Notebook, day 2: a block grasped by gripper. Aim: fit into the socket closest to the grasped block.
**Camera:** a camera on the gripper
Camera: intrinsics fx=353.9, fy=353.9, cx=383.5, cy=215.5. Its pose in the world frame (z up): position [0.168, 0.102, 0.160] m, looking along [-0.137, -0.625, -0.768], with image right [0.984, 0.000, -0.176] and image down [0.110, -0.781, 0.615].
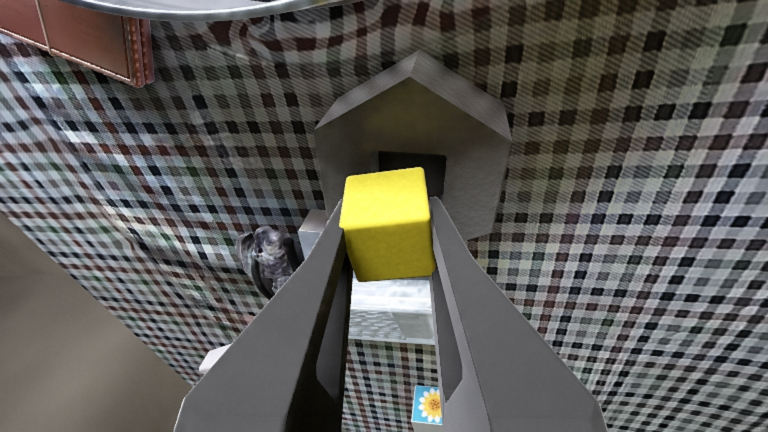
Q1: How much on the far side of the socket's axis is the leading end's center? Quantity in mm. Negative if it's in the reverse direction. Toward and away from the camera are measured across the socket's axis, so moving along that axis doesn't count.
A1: -4.0
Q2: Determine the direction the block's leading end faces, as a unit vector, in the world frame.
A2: [-0.16, 0.05, -0.99]
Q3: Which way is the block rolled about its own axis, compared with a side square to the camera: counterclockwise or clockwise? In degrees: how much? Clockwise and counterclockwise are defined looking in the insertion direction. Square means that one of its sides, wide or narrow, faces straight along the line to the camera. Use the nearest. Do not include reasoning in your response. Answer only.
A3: Counterclockwise, 9°
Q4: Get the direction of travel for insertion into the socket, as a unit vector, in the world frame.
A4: [0.00, 0.00, -1.00]
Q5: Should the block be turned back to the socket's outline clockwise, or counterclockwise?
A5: clockwise
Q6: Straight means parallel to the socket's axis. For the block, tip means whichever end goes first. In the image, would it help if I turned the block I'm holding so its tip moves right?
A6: Yes
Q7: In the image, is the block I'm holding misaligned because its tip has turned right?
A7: No
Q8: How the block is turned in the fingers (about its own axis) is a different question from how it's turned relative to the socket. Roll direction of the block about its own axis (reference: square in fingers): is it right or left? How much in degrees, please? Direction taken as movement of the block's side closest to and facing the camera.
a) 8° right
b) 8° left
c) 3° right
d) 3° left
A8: b
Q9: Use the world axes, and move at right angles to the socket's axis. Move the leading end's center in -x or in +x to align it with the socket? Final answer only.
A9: +x
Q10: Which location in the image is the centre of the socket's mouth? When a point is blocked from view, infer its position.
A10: [407, 185]
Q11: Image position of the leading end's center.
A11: [390, 200]
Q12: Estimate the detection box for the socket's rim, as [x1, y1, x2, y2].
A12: [369, 150, 447, 216]
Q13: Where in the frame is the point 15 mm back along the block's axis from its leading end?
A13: [389, 227]
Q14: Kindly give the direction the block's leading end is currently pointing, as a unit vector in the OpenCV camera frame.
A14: [0.02, -0.66, 0.75]
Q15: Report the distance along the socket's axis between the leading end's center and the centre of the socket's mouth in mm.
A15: 18.3 mm
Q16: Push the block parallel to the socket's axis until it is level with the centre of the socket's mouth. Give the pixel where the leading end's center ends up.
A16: [397, 174]
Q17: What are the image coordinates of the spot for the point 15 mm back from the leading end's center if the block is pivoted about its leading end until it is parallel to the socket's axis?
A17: [382, 225]
